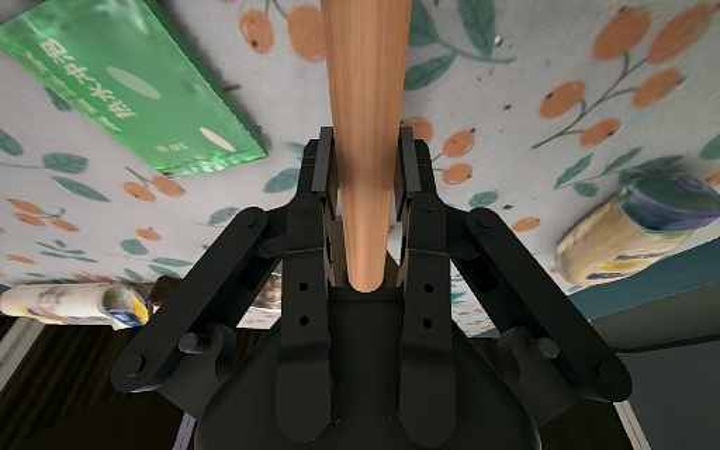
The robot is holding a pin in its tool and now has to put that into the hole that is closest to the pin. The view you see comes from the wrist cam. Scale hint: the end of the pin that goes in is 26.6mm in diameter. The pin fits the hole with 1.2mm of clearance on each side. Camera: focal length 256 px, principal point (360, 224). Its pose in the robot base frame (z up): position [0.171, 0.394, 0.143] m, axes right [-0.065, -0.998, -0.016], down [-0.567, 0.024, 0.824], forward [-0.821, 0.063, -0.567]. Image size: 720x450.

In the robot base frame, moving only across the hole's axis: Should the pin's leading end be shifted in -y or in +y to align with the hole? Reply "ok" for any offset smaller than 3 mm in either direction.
ok
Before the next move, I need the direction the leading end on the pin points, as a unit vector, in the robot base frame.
[-0.99, 0.04, 0.13]
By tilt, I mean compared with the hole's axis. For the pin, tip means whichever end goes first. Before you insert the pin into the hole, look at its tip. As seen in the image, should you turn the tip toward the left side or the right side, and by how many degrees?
The right side, 3 degrees
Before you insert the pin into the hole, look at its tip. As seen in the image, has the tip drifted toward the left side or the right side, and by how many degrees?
The left side, 3 degrees
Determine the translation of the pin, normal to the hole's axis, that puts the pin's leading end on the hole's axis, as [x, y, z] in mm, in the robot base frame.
[0.0, 1.8, 0.2]
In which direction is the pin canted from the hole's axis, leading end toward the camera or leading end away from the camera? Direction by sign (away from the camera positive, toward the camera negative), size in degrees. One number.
-7
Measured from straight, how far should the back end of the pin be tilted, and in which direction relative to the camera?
7°, toward the camera
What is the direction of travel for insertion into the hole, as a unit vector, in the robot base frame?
[-1.00, 0.01, 0.00]
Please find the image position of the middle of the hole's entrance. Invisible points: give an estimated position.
(363, 279)
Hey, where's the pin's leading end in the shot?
(365, 276)
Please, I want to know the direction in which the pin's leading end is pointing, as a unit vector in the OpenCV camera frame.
[0.02, 0.67, 0.74]
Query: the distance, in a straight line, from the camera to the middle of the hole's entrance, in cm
20.1 cm
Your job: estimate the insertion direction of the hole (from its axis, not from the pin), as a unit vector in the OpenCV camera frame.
[0.06, 0.57, 0.82]
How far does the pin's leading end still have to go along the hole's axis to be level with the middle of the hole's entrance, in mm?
Unclear at this size: roughly 0 to 12 mm. A closer look would settle it.
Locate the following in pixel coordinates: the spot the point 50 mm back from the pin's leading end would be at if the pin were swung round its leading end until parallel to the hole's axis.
(362, 243)
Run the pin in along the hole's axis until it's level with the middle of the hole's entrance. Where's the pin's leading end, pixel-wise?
(365, 278)
